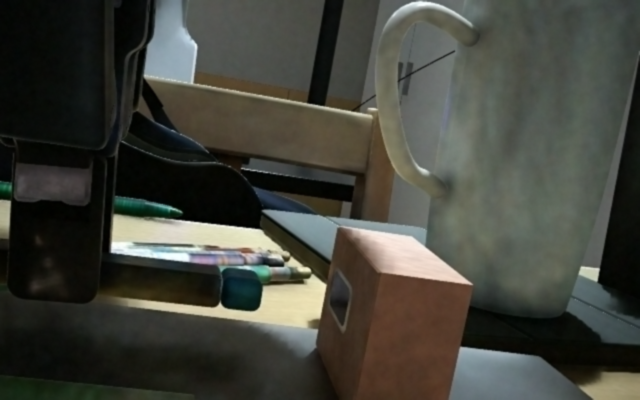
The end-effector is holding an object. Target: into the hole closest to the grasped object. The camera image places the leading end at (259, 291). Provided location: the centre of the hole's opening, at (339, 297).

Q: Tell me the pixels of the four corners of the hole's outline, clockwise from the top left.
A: (335, 269), (350, 290), (343, 328), (329, 303)

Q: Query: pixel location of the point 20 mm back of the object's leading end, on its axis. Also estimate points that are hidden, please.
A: (188, 282)

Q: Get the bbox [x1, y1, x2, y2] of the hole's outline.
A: [329, 269, 350, 328]

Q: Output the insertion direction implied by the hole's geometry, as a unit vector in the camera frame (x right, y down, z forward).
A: [0.97, 0.15, 0.19]

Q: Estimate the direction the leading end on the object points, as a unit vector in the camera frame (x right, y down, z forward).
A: [0.97, 0.14, 0.18]

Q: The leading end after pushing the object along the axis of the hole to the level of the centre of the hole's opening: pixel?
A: (329, 299)

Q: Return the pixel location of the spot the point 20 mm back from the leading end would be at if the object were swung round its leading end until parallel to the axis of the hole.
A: (188, 281)

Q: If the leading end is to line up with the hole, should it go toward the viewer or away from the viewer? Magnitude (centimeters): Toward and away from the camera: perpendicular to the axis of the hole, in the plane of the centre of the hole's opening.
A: 1.20 cm toward

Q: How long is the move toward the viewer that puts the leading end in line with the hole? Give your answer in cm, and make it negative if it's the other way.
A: 1.20

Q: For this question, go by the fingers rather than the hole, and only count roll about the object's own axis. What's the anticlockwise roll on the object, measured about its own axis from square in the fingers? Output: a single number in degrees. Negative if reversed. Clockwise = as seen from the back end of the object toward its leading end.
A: 10

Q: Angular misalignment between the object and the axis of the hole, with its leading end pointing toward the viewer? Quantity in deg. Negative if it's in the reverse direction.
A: 1

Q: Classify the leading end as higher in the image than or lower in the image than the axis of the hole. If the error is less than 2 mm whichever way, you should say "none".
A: none

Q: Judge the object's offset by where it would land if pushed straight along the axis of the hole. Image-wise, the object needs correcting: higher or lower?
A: Higher

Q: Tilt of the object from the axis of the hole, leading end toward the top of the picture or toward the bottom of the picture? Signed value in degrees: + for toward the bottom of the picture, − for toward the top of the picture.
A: -1

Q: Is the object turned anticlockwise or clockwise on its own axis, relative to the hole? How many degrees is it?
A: 6° anticlockwise
